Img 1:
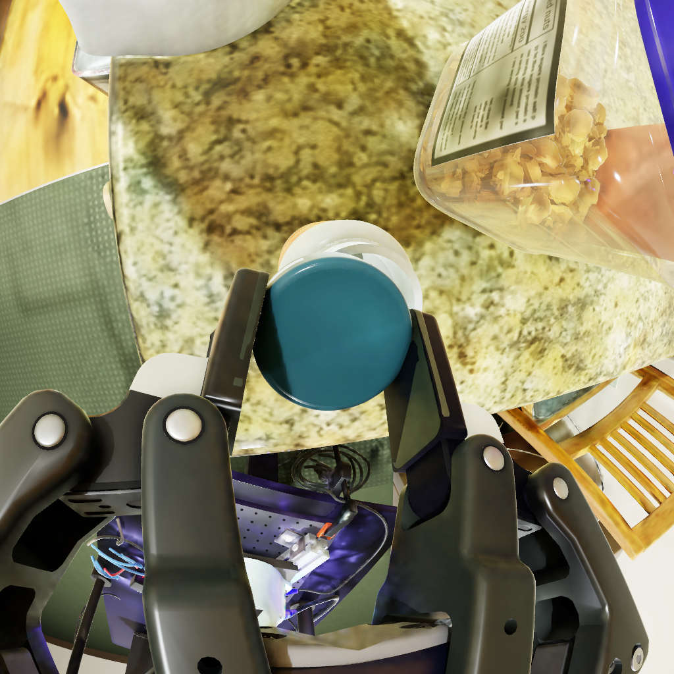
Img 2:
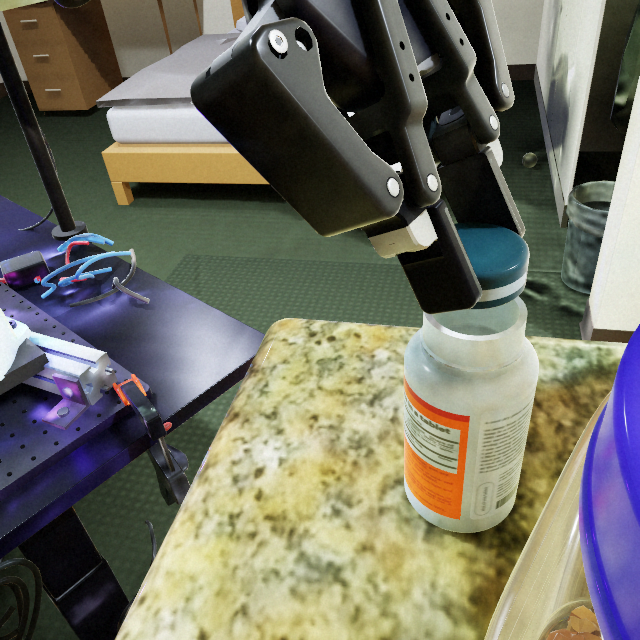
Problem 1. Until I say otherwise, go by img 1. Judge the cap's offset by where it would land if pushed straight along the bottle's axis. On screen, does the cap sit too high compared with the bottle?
No

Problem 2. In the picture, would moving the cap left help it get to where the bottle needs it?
No

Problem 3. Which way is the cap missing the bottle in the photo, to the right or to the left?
It's missing it to the left.
